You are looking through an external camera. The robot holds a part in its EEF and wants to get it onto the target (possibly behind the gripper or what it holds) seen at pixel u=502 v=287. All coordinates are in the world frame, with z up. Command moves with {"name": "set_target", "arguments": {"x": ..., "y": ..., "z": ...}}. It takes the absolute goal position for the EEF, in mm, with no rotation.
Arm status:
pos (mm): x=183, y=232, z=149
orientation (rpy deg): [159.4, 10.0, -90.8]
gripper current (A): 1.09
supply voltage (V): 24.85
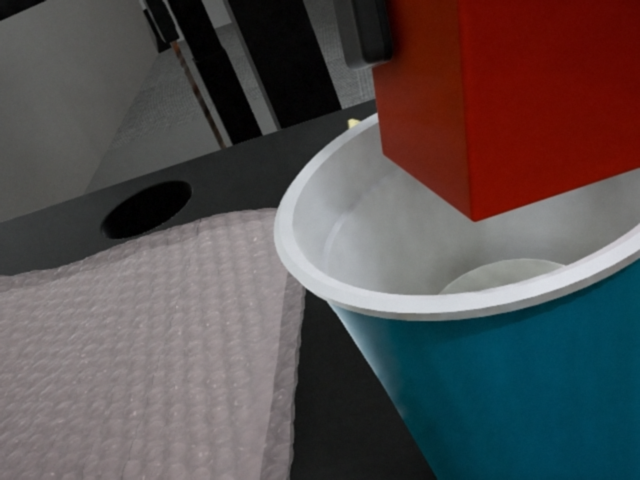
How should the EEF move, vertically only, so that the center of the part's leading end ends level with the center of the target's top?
{"name": "set_target", "arguments": {"x": 183, "y": 232, "z": 106}}
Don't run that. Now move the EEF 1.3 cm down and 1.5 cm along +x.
{"name": "set_target", "arguments": {"x": 198, "y": 232, "z": 136}}
